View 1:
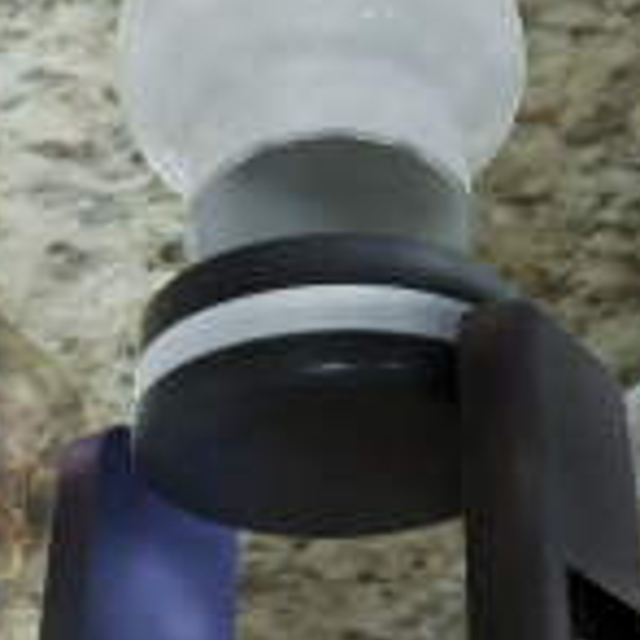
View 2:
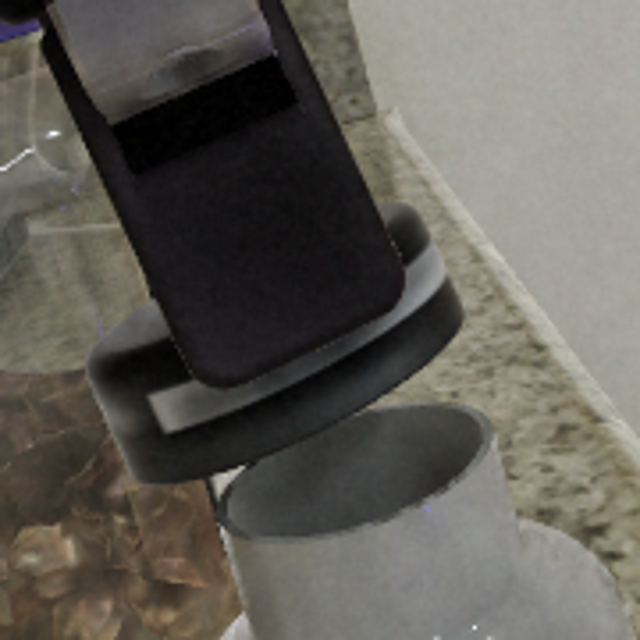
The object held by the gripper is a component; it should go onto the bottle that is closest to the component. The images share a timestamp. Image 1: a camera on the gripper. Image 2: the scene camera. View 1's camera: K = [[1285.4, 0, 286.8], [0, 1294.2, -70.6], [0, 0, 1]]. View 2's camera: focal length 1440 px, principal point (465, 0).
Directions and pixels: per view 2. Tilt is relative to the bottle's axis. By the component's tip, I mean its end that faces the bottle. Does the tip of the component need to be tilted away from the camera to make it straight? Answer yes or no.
yes
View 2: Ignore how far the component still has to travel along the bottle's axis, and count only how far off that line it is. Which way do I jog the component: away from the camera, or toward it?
toward
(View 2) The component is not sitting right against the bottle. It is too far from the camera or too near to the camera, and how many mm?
Too far from the camera, by 2.3 mm.
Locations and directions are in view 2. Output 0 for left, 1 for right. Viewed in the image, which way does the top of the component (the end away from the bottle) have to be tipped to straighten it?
1
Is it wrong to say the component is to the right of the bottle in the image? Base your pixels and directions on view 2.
Yes
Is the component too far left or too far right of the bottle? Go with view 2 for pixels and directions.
left
